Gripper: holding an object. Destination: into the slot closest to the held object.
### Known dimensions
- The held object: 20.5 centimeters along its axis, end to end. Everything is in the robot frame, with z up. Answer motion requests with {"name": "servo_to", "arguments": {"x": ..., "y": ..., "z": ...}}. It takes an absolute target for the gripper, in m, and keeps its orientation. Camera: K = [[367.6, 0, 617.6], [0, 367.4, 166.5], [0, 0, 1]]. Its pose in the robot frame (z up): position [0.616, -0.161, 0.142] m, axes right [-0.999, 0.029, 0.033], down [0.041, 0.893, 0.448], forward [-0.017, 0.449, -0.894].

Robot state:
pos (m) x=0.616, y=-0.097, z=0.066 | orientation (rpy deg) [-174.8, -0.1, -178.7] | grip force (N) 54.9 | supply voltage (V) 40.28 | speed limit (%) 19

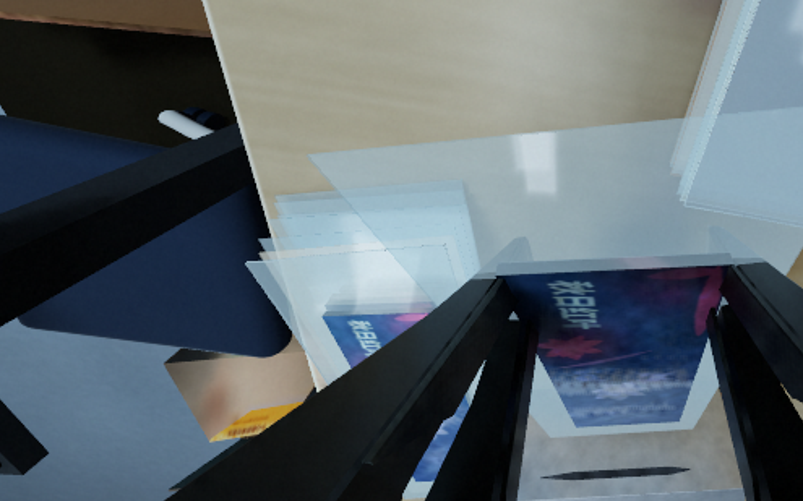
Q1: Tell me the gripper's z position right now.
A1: 0.066
